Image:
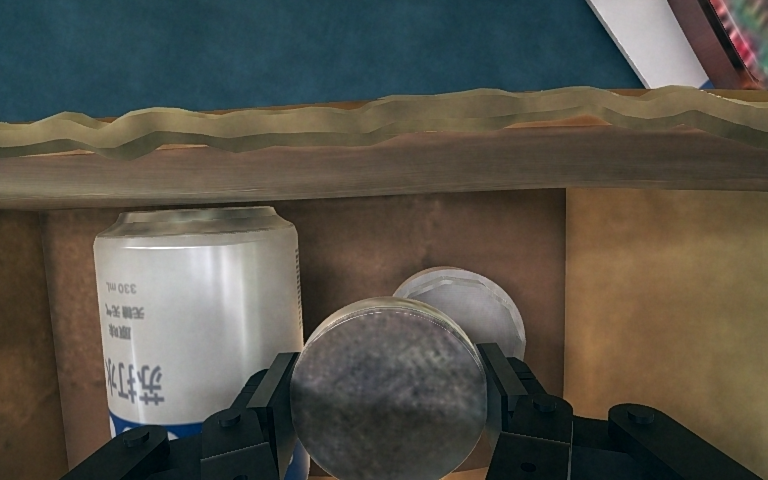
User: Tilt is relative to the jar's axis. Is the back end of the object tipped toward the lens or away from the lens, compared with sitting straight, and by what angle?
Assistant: Away from the lens, 4°
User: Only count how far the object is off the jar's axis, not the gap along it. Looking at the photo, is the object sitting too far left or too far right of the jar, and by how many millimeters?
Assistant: Too far left, 22.6 mm
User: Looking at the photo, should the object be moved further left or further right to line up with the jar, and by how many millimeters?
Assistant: Further right, 22.6 mm
